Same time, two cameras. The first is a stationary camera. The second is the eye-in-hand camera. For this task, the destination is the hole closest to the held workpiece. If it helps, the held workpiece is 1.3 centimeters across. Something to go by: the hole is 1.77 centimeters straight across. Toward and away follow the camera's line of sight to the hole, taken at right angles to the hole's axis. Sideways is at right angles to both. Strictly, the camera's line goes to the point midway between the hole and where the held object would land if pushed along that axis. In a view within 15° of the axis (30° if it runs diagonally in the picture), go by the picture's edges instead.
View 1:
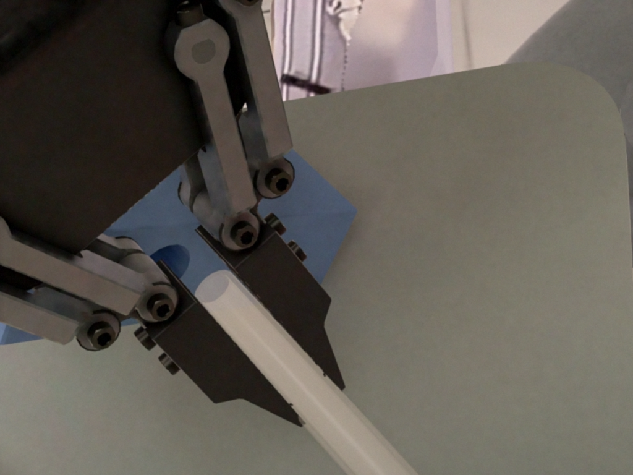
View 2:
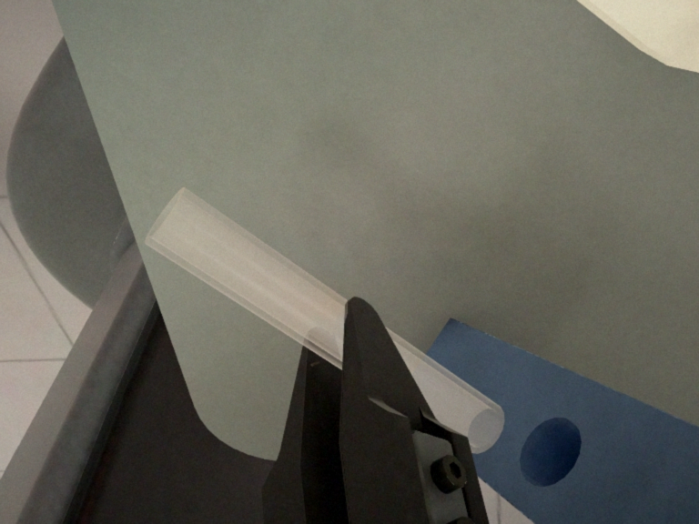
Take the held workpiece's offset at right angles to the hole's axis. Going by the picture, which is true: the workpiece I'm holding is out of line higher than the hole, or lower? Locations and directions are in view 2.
lower

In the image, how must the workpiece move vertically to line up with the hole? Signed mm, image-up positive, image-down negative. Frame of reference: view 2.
+5 mm

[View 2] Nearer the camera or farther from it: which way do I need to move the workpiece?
Nearer the camera.

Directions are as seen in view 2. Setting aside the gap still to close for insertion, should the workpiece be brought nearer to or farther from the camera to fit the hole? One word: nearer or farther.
nearer

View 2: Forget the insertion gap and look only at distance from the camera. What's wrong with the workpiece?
Too far from the camera.
